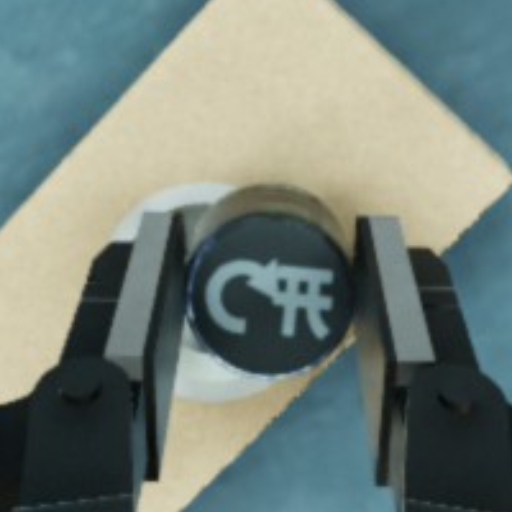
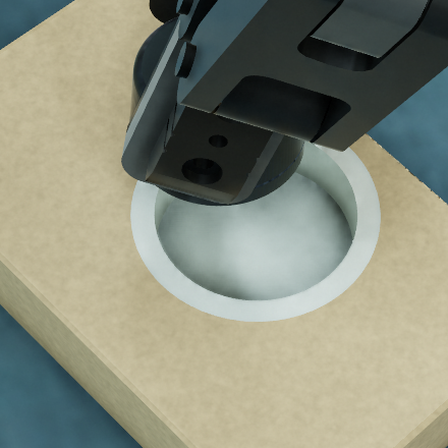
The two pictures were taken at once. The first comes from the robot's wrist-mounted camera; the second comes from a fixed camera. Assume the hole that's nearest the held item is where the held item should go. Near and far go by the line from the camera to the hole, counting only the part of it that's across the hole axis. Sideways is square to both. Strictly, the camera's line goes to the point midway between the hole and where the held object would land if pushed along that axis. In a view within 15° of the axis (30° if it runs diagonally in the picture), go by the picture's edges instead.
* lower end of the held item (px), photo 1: (270, 260)
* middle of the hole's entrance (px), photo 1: (207, 292)
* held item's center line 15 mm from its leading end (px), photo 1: (269, 290)
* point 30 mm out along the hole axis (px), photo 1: (171, 361)
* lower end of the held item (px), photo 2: (218, 139)
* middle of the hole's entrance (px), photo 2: (256, 212)
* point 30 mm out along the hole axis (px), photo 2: (261, 113)
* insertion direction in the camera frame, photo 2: [-0.11, 0.57, 0.82]
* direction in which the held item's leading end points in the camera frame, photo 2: [-0.11, 0.65, 0.75]
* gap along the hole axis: 3 mm
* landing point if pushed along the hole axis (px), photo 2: (217, 148)
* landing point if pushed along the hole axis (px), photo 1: (272, 256)

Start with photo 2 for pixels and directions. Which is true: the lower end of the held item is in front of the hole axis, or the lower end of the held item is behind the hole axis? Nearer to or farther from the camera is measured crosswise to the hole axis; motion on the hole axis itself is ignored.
behind

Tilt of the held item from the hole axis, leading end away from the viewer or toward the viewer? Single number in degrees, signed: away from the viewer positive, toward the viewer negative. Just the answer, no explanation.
-6

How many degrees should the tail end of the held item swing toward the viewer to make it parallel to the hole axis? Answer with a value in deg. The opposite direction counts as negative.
6
